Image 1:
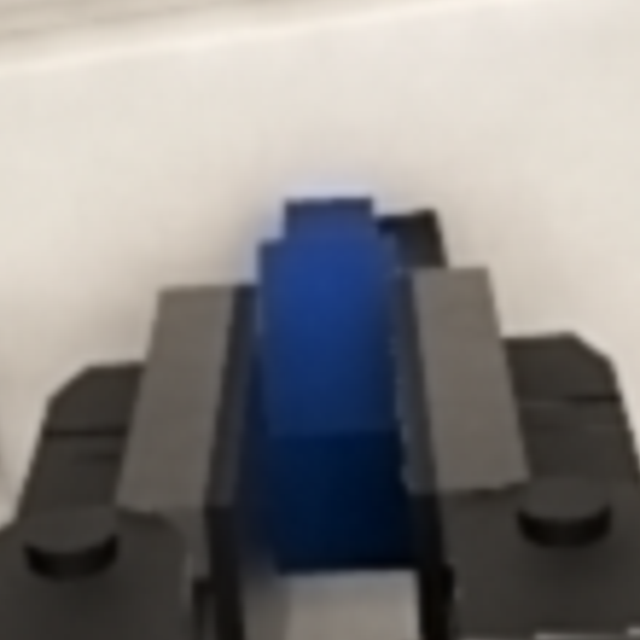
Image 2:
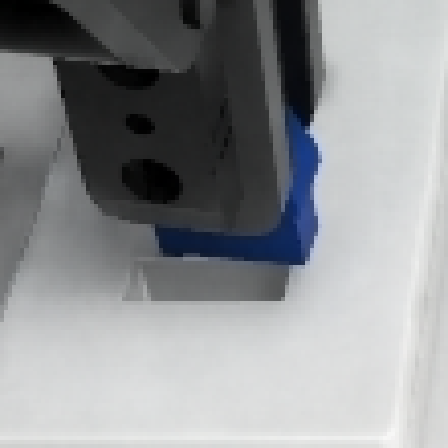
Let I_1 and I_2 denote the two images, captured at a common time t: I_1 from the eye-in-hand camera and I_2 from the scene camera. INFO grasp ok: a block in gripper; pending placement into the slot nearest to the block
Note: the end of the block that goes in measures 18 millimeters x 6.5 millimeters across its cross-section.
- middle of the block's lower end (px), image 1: x=336, y=316
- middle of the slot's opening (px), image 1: x=409, y=341
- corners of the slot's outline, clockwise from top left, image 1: x=333, y=223, x=436, y=210, x=484, y=457, x=382, y=469
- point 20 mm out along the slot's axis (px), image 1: x=399, y=486
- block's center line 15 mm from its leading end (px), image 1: x=337, y=418
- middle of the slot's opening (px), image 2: x=207, y=278
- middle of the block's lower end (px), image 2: x=239, y=239
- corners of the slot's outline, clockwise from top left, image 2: x=133, y=257, x=292, y=255, x=283, y=300, x=121, y=302
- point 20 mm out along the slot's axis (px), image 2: x=171, y=148
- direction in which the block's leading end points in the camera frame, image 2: [0.10, 0.60, 0.80]
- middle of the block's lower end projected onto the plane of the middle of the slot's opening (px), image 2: x=242, y=251
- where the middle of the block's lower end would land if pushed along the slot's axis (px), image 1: x=337, y=303

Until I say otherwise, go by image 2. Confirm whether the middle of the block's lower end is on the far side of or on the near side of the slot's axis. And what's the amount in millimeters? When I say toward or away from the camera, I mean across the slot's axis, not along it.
3 mm to the far side

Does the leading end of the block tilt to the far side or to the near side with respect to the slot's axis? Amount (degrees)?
4° to the far side

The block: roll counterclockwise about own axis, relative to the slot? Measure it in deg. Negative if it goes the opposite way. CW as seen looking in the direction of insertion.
-7

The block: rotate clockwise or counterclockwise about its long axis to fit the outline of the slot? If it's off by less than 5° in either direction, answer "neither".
counterclockwise

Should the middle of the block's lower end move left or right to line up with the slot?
left

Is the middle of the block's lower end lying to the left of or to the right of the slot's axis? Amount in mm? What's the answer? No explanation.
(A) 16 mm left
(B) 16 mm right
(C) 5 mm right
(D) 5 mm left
C
